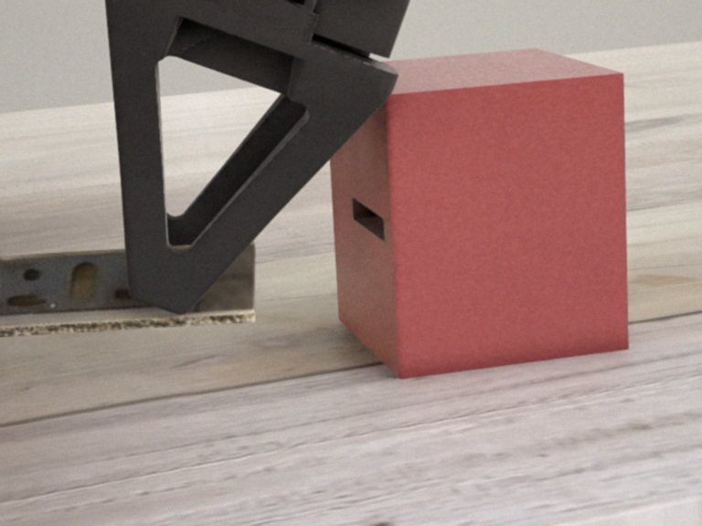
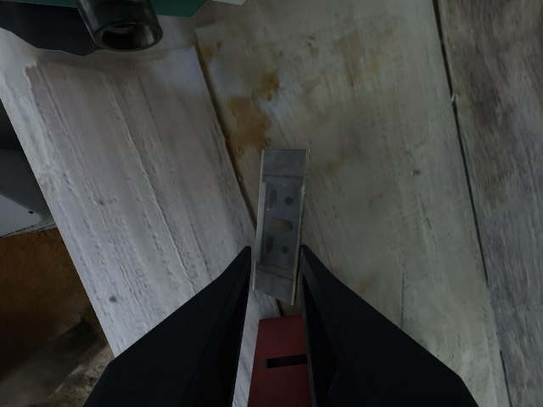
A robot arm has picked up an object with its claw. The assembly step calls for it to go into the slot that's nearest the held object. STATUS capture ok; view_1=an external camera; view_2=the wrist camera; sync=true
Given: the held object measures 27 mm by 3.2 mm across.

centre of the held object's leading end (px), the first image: (254, 280)
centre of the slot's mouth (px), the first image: (367, 218)
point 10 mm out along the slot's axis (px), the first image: (329, 223)
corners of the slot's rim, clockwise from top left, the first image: (352, 197), (383, 218), (384, 241), (353, 218)
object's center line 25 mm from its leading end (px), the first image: (154, 286)
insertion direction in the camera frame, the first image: [0.96, -0.11, 0.24]
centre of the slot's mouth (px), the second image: (293, 360)
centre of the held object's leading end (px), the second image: (273, 295)
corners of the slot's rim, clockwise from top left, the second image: (266, 358), (320, 352), (322, 361), (266, 368)
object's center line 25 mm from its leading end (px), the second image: (276, 254)
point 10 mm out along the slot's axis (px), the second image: (290, 343)
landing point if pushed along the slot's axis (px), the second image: (282, 344)
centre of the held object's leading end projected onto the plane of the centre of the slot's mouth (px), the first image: (376, 266)
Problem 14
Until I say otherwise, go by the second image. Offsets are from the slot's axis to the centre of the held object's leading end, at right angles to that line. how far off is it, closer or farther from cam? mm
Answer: farther, 11.7 mm
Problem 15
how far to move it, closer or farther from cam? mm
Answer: closer, 11.7 mm
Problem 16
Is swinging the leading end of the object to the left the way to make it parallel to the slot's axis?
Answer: no
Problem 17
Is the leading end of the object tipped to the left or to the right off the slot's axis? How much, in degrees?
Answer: 14° left
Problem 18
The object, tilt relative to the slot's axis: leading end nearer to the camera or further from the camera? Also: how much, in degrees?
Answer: 1° further
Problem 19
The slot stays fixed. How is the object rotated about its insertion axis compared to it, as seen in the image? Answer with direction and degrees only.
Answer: clockwise 28 degrees
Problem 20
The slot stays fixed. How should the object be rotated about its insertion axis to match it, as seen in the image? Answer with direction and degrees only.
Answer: counterclockwise 28 degrees
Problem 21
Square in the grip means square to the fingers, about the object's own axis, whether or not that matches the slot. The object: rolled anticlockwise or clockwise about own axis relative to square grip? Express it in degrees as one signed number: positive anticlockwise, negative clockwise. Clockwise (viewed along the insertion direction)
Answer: -29
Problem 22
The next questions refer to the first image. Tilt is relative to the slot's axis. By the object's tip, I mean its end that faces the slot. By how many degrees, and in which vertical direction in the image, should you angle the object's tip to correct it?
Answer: 3° up
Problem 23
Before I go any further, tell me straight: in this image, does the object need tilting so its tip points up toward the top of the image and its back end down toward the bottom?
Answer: Yes
